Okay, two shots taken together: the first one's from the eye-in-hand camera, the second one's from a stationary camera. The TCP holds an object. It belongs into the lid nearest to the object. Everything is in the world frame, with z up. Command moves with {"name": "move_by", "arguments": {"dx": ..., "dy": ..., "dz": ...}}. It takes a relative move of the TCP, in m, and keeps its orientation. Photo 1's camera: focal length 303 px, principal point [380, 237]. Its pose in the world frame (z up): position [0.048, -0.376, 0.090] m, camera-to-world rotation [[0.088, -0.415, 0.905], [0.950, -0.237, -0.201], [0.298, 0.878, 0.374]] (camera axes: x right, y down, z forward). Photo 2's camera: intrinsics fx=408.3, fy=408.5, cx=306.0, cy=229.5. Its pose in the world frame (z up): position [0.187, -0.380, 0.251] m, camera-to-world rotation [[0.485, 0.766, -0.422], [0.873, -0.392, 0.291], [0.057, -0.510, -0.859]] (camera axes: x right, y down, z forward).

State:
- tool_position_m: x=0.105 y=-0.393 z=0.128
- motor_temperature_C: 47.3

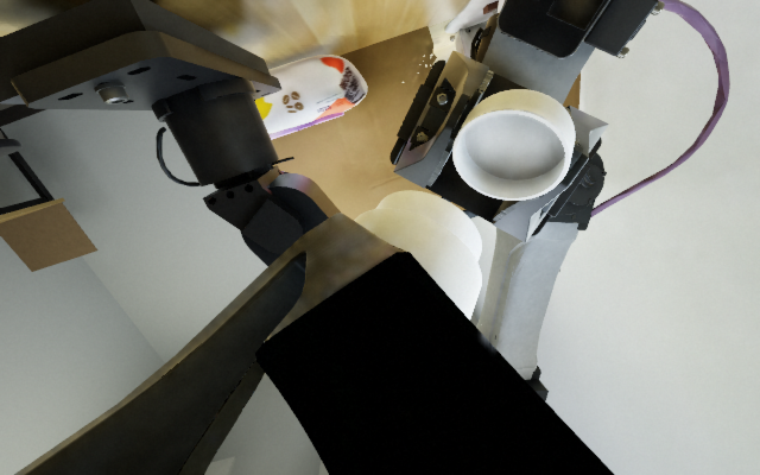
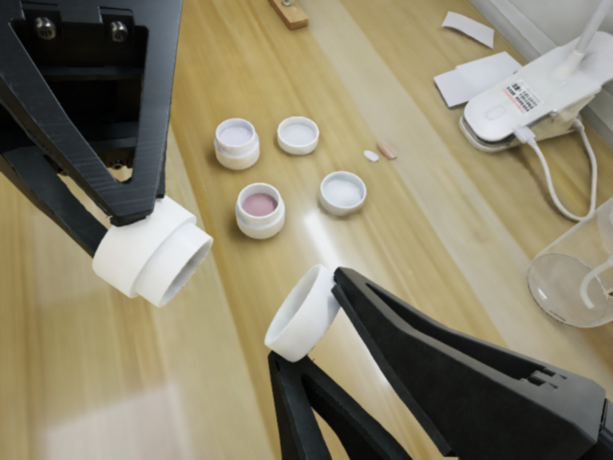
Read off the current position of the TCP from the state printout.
x=0.105 y=-0.393 z=0.128

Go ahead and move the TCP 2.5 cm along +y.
{"name": "move_by", "arguments": {"dx": 0.000, "dy": 0.025, "dz": 0.000}}

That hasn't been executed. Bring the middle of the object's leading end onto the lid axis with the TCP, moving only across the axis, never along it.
{"name": "move_by", "arguments": {"dx": -0.004, "dy": 0.010, "dz": 0.005}}
